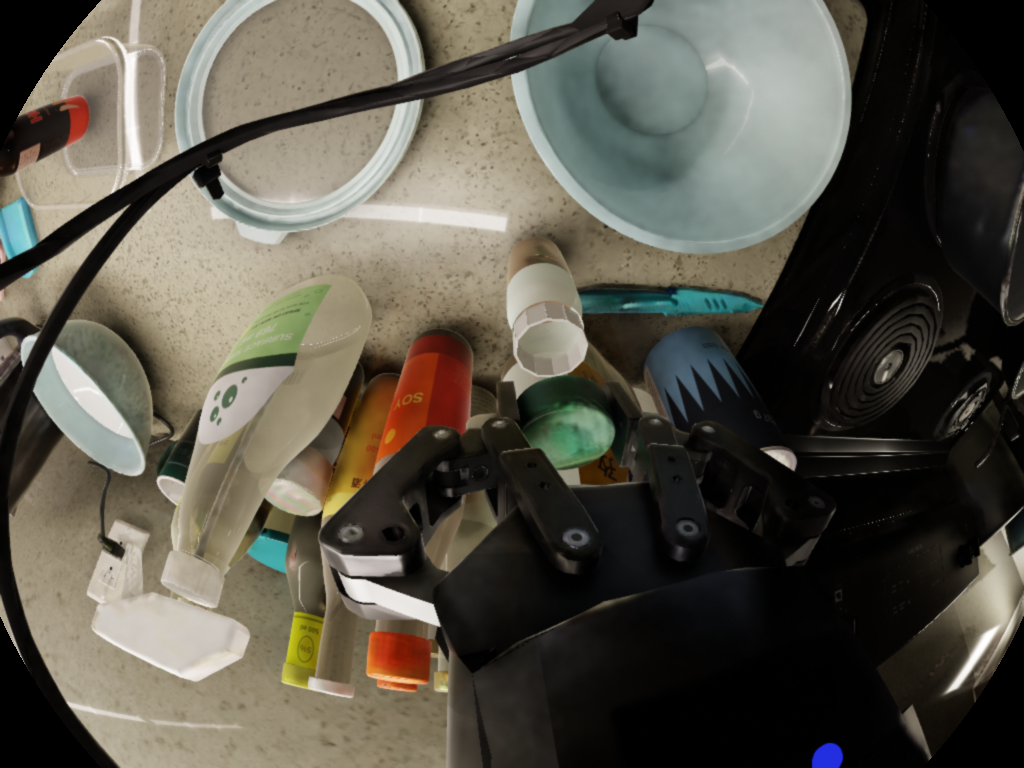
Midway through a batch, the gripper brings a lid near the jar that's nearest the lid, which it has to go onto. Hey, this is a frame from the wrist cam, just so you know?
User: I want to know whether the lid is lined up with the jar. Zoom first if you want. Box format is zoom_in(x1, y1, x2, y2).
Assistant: zoom_in(470, 280, 660, 470)
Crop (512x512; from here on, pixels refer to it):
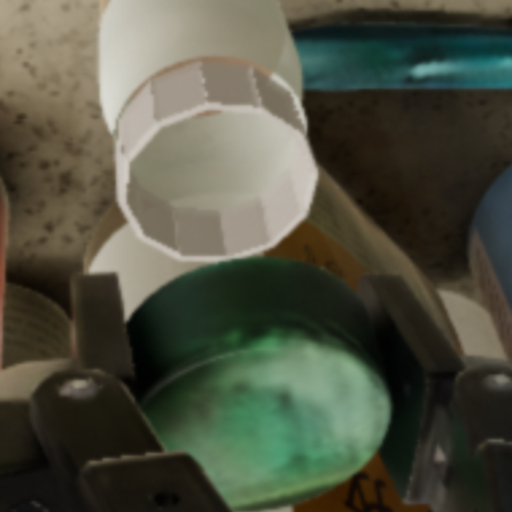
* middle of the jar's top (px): (218, 187)
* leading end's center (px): (244, 352)
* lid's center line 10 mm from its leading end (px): (252, 400)
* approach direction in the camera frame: [-0.03, -0.67, 0.74]
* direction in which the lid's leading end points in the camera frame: [-0.04, -0.68, 0.73]
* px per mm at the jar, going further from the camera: 4.4
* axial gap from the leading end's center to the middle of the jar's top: 34.2 mm
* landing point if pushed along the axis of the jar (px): (221, 217)

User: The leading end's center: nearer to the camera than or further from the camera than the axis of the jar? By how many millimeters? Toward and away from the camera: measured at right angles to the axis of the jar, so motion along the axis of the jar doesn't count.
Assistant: 6.9 mm further

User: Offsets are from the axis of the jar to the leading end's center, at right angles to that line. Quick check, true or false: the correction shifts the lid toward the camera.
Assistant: True
